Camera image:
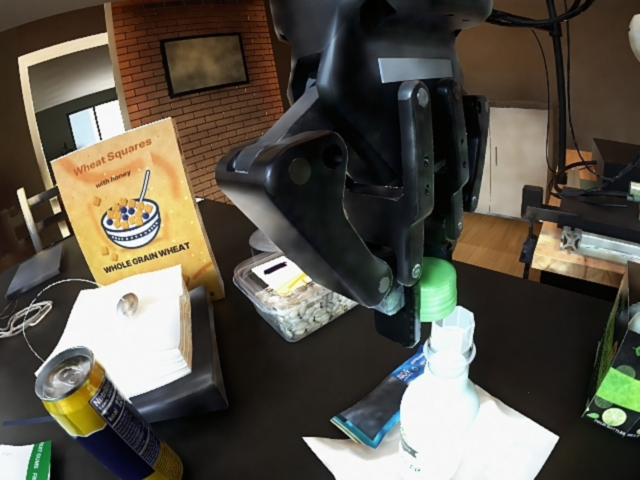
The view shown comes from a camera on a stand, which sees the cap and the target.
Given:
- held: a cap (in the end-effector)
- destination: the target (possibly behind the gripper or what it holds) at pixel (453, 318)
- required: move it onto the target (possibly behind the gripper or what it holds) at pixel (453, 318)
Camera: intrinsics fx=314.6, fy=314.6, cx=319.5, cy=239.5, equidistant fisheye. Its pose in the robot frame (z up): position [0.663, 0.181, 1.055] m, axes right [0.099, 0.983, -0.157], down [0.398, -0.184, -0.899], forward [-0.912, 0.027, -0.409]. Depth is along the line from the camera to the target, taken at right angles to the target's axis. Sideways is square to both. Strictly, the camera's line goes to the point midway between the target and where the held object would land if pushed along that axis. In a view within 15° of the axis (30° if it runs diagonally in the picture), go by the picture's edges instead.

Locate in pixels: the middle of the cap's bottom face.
(428, 302)
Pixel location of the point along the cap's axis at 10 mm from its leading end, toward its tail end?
(427, 285)
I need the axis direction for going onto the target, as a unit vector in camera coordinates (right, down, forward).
[0.16, 0.90, 0.41]
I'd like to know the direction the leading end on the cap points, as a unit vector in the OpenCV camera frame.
[0.22, 0.88, 0.41]
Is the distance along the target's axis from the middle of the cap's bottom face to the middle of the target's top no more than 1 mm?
No
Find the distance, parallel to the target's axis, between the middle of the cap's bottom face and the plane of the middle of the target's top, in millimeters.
6 mm
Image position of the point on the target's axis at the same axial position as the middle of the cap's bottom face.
(454, 308)
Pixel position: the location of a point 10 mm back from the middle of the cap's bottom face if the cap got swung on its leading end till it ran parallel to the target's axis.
(428, 284)
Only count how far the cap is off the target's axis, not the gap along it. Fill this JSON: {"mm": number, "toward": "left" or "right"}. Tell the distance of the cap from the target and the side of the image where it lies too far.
{"mm": 12, "toward": "left"}
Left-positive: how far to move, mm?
-12 mm
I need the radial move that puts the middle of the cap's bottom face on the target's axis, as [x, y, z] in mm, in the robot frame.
[8.1, 9.4, 0.0]
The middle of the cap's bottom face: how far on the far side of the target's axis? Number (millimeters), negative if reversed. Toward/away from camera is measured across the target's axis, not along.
+3
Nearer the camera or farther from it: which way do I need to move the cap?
Nearer the camera.
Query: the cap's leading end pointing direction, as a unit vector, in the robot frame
[-0.01, 0.06, -1.00]
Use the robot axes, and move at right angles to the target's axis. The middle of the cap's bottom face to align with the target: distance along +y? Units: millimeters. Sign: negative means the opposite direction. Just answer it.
+9
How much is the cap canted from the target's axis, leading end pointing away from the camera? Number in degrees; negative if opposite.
+2
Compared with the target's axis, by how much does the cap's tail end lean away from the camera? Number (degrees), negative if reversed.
-2
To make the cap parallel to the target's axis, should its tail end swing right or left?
Right
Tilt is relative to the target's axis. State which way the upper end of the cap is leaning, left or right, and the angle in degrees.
Left, 3 degrees
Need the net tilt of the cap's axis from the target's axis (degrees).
4
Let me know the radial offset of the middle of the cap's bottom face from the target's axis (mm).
12
